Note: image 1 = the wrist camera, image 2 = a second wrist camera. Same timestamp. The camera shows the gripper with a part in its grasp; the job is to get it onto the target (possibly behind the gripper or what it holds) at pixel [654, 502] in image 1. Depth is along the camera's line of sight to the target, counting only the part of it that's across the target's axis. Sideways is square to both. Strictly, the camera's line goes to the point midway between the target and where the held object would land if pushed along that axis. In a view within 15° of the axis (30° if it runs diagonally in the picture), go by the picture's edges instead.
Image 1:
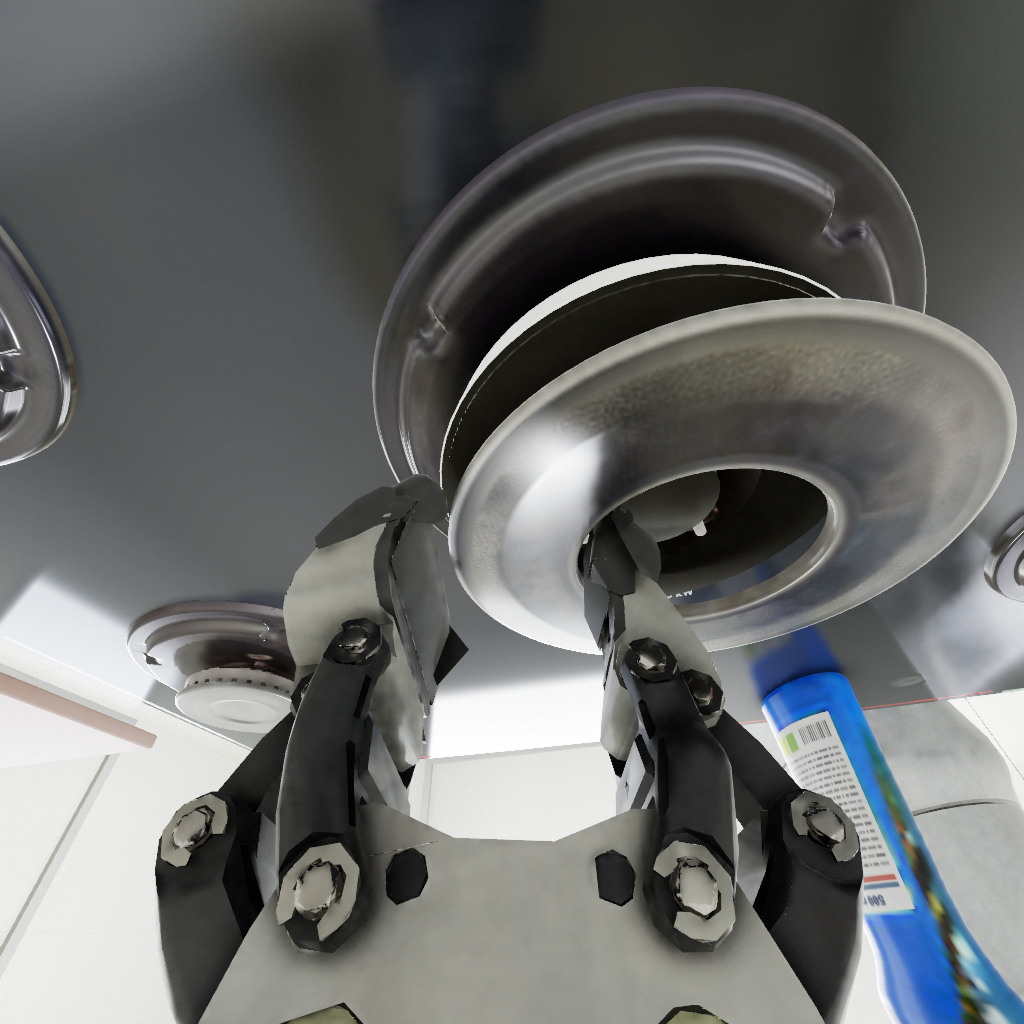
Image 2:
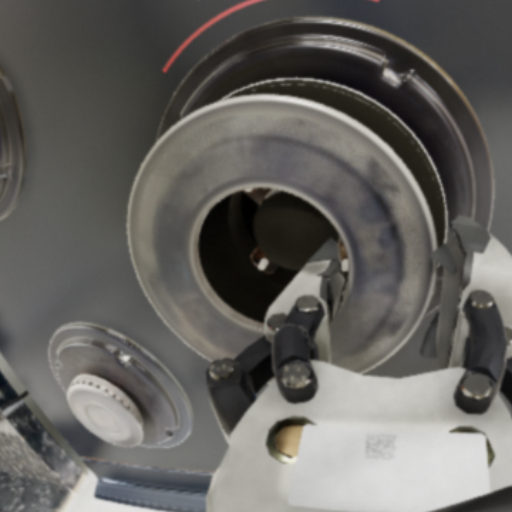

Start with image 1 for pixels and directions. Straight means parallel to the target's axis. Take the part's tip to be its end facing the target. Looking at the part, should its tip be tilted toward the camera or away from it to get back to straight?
away
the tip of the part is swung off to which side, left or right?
right
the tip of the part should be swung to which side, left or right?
left
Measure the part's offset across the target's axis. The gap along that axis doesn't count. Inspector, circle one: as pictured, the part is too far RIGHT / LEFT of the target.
Right
